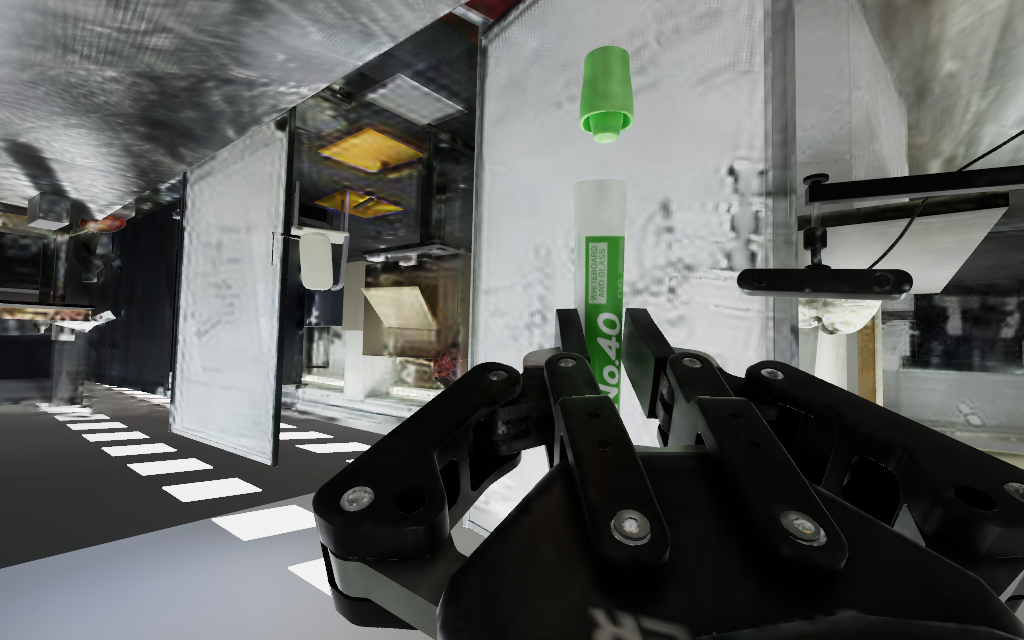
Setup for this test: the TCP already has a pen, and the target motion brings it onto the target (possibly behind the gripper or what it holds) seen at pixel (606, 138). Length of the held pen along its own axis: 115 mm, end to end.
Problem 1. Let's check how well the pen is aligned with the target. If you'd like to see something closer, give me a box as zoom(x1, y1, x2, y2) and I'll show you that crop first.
zoom(480, 70, 690, 280)
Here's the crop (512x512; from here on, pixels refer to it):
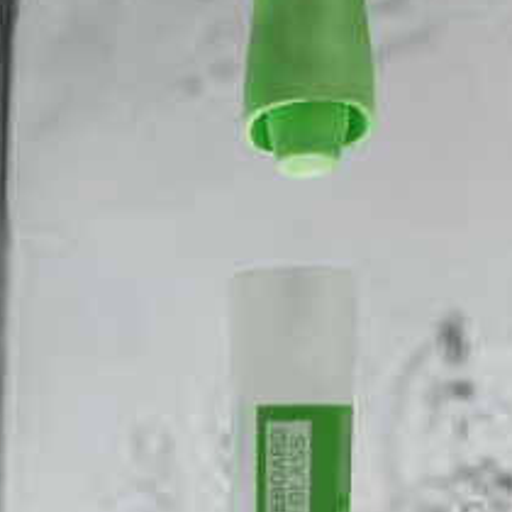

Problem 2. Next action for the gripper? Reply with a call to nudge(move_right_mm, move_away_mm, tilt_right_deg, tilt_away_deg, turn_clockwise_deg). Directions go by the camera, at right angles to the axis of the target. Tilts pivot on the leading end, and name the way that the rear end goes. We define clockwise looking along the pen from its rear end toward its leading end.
nudge(1.8, 0.1, 0, -11, 0)

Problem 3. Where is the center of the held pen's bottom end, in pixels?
(293, 275)

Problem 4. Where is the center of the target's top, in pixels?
(307, 166)

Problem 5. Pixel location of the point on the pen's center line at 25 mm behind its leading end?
(290, 454)

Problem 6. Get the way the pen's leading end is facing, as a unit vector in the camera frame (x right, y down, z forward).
[-0.01, -0.99, -0.13]

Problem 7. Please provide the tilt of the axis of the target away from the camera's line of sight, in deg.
66 deg

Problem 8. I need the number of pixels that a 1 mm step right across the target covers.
7.2

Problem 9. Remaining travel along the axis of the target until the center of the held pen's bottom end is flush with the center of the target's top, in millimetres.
15.7 mm

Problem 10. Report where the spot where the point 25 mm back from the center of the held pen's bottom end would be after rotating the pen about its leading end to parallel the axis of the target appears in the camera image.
(291, 451)

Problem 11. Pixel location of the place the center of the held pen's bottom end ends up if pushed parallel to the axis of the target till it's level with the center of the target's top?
(294, 167)
